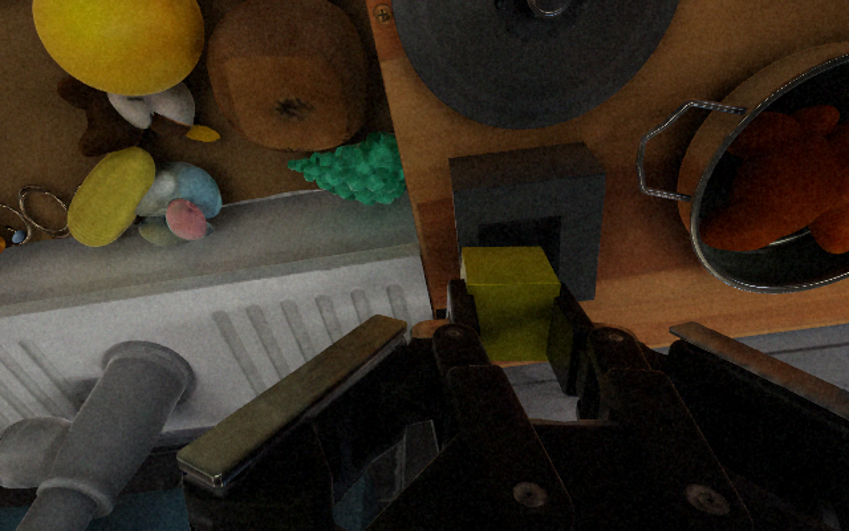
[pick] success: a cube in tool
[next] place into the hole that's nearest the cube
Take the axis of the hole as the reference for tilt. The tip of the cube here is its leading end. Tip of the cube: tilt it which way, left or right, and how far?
2° to the right
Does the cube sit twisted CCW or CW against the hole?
It sits twisted 7° CW.
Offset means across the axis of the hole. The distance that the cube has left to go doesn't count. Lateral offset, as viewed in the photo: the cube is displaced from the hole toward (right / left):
Left
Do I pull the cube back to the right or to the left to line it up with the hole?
right
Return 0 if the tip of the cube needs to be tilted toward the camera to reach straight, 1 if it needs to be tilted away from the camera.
0
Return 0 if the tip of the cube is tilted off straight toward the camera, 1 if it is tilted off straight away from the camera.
1
